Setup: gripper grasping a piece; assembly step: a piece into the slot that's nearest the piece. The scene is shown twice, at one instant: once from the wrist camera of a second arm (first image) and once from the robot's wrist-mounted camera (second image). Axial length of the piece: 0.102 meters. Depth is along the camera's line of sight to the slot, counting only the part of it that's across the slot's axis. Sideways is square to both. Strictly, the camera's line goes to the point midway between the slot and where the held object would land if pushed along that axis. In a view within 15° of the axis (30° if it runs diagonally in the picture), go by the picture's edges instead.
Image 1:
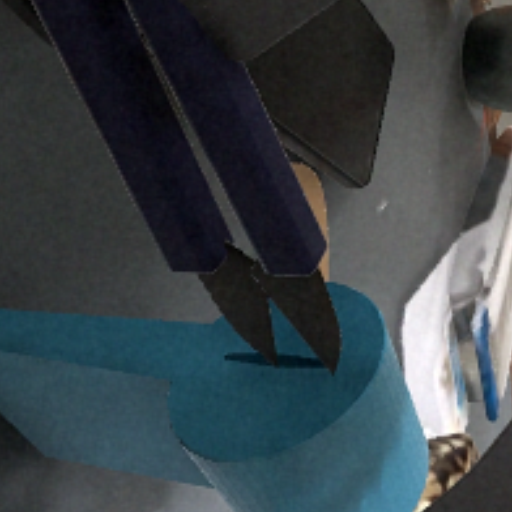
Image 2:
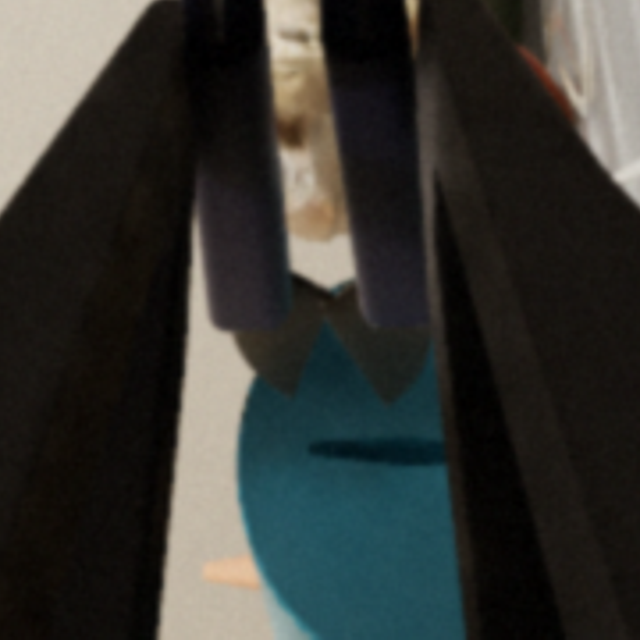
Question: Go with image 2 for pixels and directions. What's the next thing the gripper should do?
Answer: Shift the piece 8 mm to the right and 4 mm nearer to the camera. Then guide it straight in.
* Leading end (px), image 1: [306, 372]
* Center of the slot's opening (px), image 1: [280, 360]
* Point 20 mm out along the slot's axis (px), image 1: [247, 297]
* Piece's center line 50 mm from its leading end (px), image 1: [213, 180]
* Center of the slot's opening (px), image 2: [406, 451]
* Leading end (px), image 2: [339, 403]
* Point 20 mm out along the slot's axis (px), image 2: [404, 388]
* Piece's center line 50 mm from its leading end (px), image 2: [317, 217]
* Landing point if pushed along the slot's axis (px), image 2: [340, 412]
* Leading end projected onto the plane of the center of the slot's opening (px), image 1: [310, 380]
